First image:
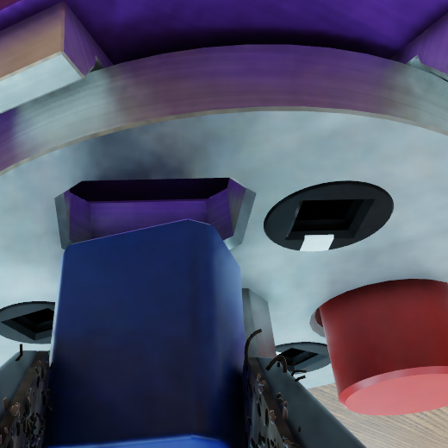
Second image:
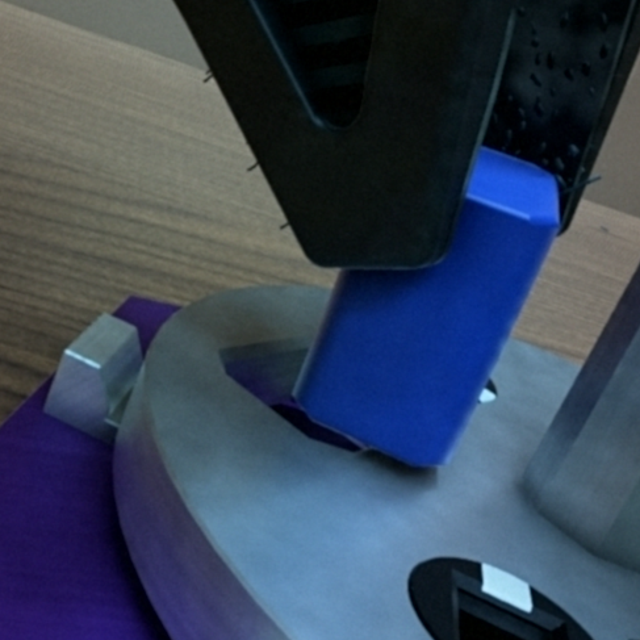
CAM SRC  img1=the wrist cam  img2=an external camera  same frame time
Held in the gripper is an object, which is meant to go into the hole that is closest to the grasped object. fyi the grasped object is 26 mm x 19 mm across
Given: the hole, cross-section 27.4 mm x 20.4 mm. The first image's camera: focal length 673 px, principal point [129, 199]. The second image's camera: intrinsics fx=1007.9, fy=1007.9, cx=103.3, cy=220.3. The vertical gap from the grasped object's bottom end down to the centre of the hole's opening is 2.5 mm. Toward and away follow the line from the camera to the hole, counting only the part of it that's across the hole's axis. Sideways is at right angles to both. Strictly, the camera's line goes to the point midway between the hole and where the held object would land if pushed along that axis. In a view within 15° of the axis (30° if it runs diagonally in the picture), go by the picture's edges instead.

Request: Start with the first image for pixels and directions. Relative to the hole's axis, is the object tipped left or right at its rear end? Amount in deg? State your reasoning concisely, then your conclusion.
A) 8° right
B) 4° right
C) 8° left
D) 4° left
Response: Leading end at [150, 257]
20 mm back along its center line: [147, 377]
If it were straight, that would be at [157, 378]
The difference has a component of 9.8 px left
At about 6.89 px/mm, that's 9.8 / 6.89 = 1.4 mm
Its rear end leans asin(1.4 / 20) = 4° that way, so its leading end points right
=> D
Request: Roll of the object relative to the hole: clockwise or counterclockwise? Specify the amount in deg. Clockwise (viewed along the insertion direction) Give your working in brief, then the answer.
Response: Across its leading end, its midline runs from [79, 271] to [227, 242]
Matched to the hole, that would run from [70, 254] to [230, 260]
So it's rolled about 25° counterclockwise
=> counterclockwise, 25°
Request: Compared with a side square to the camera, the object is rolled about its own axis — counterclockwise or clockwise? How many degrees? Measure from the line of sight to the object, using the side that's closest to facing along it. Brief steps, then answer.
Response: Across its leading end, its midline runs from [79, 271] to [227, 242]
Square to the camera, that would run from [70, 255] to [230, 259]
So it's rolled about 24° counterclockwise
=> counterclockwise, 24°
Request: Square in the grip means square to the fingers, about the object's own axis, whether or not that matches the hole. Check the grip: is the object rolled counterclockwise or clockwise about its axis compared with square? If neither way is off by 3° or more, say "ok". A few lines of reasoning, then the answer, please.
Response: Across its leading end, its midline runs from [79, 271] to [227, 242]
Square in the fingers, that would run from [70, 255] to [230, 259]
So it's rolled about 24° counterclockwise
=> counterclockwise
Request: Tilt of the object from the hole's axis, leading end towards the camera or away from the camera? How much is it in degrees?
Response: away, 1°
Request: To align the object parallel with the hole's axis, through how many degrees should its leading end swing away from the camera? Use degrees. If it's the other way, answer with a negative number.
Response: -1
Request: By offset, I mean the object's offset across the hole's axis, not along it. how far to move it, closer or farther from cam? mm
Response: closer, 6.6 mm
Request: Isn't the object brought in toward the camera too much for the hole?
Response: No
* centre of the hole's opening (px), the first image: [153, 222]
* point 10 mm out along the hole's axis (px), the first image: [157, 279]
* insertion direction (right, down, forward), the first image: [-0.04, -0.82, 0.56]
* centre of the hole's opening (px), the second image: [331, 387]
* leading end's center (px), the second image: [378, 400]
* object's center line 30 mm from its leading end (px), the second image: [470, 182]
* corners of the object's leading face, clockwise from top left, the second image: [326, 333], [460, 389], [443, 484], [283, 412]
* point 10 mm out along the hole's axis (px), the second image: [361, 321]
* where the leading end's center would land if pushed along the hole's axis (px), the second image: [370, 417]
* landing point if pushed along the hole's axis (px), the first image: [149, 244]
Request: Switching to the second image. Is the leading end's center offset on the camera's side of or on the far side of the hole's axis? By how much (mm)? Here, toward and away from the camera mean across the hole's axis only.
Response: camera's side, 3.1 mm
